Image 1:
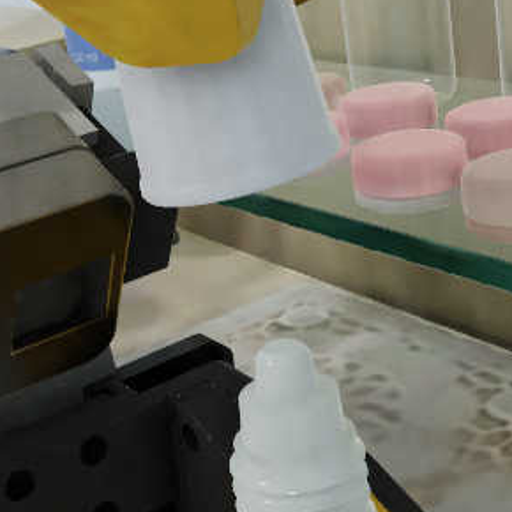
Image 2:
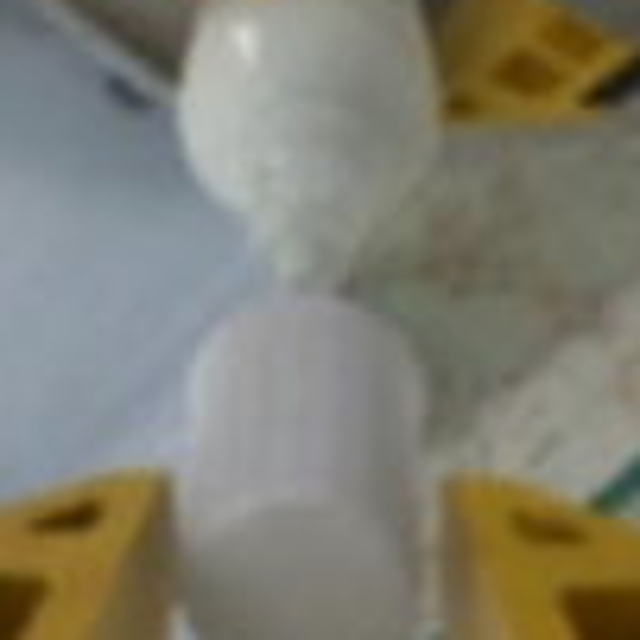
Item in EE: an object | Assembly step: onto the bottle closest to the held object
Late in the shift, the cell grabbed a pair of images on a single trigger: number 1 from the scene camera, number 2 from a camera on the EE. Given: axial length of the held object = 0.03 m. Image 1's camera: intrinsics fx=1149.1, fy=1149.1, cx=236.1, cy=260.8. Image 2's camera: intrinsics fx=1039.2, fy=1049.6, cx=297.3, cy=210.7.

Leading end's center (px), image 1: (242, 171)
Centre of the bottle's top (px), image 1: (281, 346)
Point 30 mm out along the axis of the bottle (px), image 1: (245, 116)
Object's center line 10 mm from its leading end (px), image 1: (220, 91)
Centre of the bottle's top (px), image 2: (307, 285)
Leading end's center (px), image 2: (305, 394)
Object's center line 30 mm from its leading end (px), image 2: (299, 600)
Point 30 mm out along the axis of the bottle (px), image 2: (301, 450)
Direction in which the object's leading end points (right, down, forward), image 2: [0.02, -0.39, 0.92]
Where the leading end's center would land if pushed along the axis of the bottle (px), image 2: (309, 274)
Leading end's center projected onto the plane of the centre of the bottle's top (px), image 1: (269, 345)

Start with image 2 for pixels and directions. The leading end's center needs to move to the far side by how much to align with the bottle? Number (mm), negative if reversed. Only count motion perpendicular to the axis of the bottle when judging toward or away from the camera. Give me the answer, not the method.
+2

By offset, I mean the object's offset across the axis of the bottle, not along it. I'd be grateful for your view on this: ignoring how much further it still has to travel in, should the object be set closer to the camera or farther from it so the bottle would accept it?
farther

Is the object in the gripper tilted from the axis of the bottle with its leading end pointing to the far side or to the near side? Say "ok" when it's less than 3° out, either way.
Far side

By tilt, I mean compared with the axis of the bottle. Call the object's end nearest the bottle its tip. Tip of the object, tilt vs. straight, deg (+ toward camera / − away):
-7°

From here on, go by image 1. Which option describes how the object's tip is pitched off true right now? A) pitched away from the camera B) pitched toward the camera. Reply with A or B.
B

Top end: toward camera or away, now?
away
